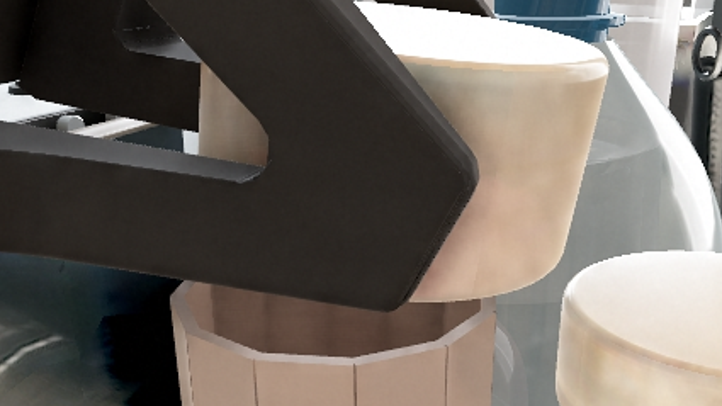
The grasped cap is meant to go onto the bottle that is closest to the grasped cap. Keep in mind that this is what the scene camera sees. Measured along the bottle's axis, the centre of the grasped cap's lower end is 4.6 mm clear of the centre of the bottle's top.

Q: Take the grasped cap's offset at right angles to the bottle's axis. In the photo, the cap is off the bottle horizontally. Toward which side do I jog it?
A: The left side

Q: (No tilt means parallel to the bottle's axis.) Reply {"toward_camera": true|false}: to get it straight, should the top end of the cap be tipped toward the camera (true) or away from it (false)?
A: {"toward_camera": false}

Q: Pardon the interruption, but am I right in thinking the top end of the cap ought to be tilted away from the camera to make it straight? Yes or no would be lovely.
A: Yes

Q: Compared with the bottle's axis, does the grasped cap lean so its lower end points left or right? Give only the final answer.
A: left

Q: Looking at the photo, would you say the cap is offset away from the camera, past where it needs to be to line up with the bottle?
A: Yes
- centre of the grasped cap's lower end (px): (378,226)
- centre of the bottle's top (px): (334,286)
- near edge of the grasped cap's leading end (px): (384,308)
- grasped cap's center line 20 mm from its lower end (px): (403,41)
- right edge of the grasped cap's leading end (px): (554,244)
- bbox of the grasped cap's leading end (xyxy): [195, 169, 558, 310]
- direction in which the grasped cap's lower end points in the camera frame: [-0.11, 0.91, 0.41]
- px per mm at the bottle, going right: 9.5
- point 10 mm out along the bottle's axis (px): (332,195)
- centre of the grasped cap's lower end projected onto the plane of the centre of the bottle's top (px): (378,264)
